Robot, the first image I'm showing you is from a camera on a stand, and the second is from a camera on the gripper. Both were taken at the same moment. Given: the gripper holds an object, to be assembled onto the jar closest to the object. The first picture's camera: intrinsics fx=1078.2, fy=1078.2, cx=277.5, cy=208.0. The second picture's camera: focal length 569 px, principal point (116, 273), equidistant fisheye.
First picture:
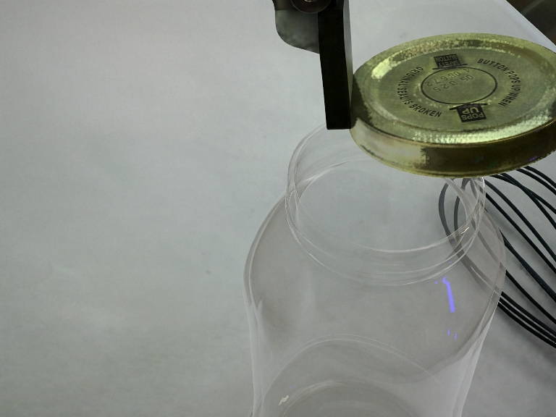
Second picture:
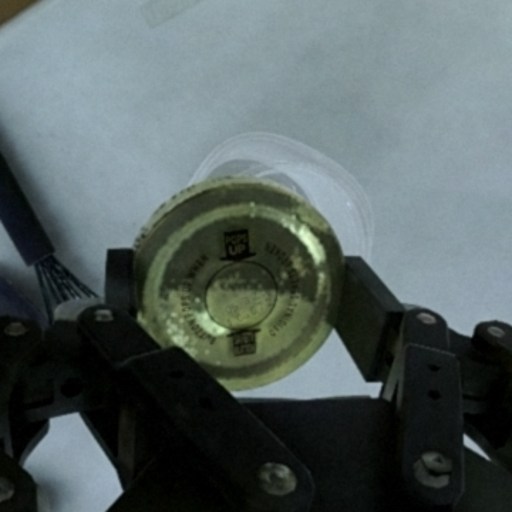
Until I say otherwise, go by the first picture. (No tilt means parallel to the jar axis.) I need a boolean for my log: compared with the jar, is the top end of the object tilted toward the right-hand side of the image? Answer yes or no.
no
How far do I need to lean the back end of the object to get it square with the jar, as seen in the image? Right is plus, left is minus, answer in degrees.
10°
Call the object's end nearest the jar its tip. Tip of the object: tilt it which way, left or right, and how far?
10° to the left
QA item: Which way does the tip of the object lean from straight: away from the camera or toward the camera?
The tip leans 12° toward the camera.
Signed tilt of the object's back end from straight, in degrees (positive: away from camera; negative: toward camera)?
+12°
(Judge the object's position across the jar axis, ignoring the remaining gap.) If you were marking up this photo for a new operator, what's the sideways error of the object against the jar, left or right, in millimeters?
Right, 18.8 mm
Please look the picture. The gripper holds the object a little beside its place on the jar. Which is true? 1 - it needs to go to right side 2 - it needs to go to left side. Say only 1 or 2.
2
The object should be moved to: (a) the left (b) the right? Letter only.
a
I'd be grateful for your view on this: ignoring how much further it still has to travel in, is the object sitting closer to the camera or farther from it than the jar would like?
farther
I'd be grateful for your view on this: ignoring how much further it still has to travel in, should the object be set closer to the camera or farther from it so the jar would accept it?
closer
